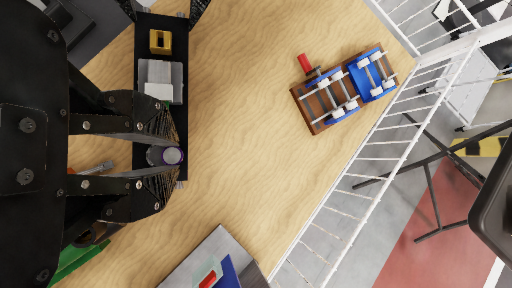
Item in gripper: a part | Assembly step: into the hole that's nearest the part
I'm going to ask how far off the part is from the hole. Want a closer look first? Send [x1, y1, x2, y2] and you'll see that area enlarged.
[130, 120, 230, 220]
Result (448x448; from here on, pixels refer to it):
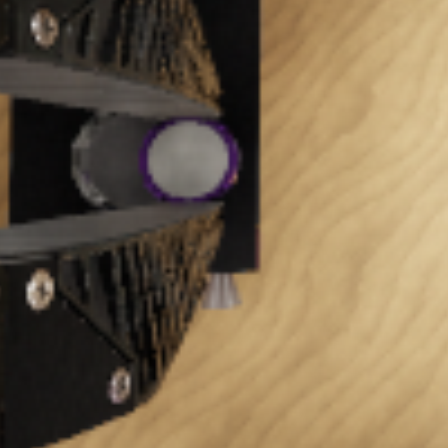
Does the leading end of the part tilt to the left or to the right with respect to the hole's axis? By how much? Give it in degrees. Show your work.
Leading end at (192, 160)
10 mm back along its center line: (188, 159)
If it were straight, that would be at (187, 160)
The difference has a component of 0.5 px to the right
At about 5.51 px/mm, that's 0.5 / 5.51 = 0.1 mm
Its tail end leans asin(0.1 / 10) = 1° that way, so its leading end points to the left
Answer: left, 1°
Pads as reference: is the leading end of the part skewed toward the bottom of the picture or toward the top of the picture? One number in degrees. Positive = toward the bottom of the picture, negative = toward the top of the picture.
0
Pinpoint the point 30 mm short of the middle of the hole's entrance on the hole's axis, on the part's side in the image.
(107, 160)
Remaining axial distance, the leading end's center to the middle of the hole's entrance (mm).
Can't tell exactly when looking along the axis: about 0 to 5 mm. A side view would settle it.
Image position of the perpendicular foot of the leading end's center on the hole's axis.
(132, 159)
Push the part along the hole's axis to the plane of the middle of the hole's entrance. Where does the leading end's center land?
(193, 160)
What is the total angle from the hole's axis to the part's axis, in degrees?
1°
